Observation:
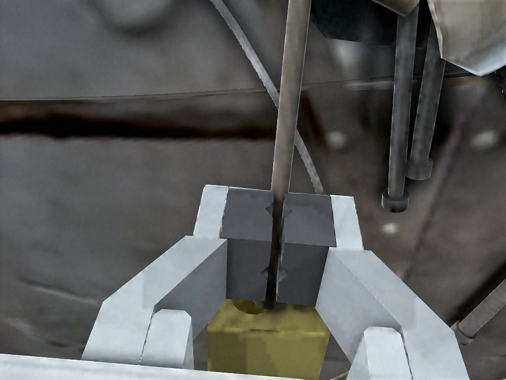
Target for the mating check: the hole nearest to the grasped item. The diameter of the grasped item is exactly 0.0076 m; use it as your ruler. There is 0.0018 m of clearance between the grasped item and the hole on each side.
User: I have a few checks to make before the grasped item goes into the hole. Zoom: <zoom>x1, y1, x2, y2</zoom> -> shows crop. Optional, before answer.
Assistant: <zoom>150, 160, 370, 380</zoom>
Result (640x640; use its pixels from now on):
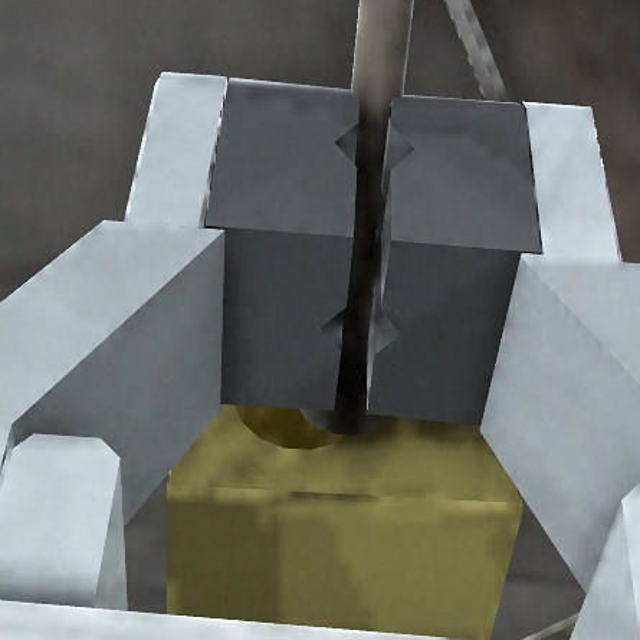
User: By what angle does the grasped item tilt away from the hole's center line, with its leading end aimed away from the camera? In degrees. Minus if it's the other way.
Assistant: -8.5
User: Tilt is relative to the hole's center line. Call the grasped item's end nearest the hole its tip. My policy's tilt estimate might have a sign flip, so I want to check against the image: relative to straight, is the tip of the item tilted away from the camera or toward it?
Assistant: The tip is tilted toward the camera.
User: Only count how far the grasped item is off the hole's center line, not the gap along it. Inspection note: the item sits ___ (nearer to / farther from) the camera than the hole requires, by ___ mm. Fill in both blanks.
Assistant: Nearer to, 3.3 mm
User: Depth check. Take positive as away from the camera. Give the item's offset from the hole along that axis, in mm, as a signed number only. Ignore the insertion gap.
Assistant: -3.3
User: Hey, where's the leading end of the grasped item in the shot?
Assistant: [344, 402]
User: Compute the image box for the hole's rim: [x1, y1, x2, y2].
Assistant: [234, 347, 364, 449]
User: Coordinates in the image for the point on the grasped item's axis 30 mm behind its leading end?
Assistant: [378, 80]
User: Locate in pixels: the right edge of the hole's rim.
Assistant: [365, 403]
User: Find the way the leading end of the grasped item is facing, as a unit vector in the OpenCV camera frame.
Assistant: [-0.07, 0.88, 0.47]
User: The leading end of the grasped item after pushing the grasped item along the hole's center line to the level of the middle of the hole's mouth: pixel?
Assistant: [340, 431]
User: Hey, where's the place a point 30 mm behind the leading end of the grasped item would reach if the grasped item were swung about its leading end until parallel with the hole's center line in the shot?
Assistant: [378, 114]
